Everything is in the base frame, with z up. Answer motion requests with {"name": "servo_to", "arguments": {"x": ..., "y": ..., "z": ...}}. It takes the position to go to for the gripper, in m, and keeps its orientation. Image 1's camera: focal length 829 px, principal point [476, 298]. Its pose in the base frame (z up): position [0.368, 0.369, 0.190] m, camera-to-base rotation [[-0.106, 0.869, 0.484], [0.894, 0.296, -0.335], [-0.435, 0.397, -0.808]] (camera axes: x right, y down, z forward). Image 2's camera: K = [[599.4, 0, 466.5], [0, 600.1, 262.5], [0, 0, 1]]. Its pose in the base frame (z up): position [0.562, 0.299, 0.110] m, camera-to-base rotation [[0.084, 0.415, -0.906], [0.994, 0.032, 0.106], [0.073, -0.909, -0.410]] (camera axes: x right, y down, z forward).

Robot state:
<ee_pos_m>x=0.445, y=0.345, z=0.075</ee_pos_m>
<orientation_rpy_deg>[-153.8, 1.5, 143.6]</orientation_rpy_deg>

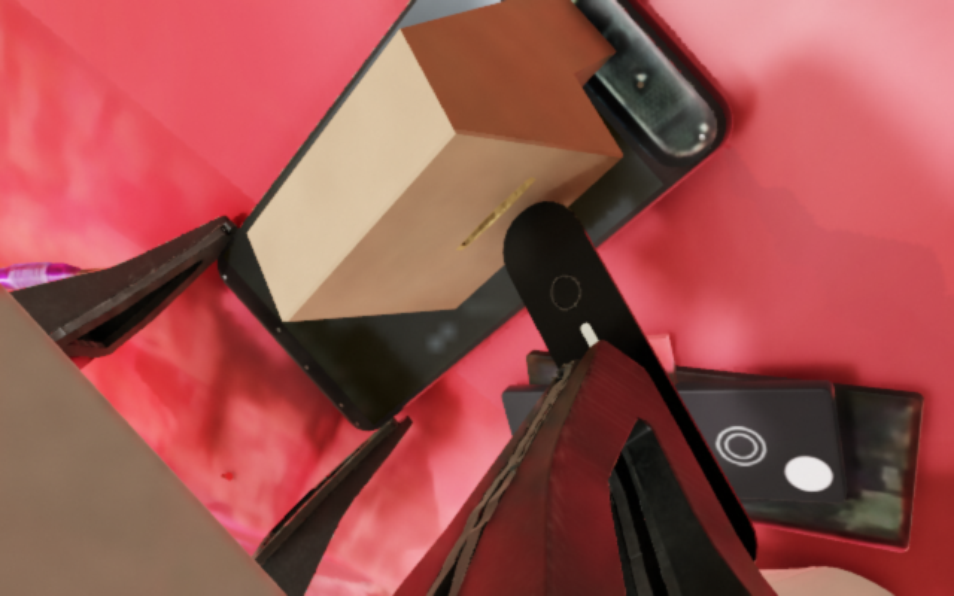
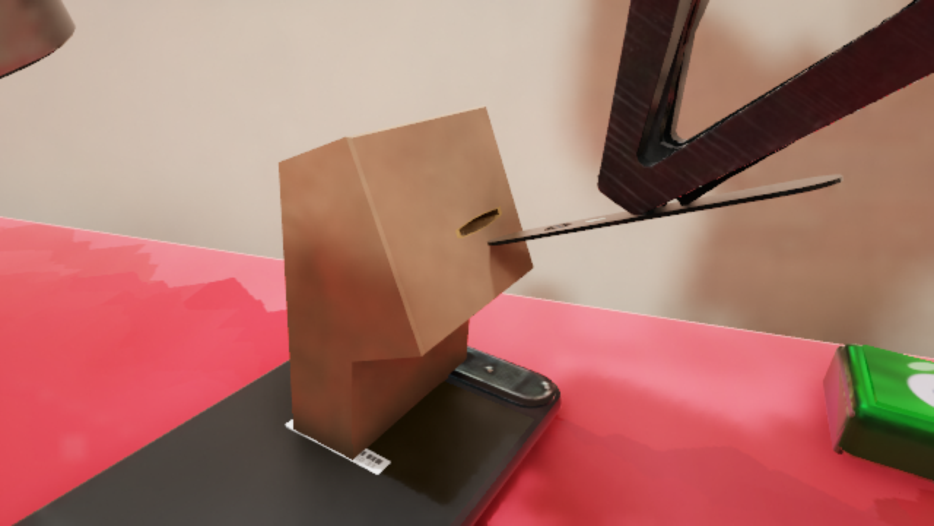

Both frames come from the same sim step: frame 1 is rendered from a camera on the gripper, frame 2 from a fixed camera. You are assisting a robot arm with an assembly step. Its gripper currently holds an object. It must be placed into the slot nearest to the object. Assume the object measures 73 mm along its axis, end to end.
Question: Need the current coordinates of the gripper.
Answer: x=0.445, y=0.345, z=0.075
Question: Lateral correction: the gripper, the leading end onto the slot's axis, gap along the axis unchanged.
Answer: {"name": "servo_to", "arguments": {"x": 0.446, "y": 0.342, "z": 0.080}}
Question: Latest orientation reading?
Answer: [-153.8, 1.5, 143.6]
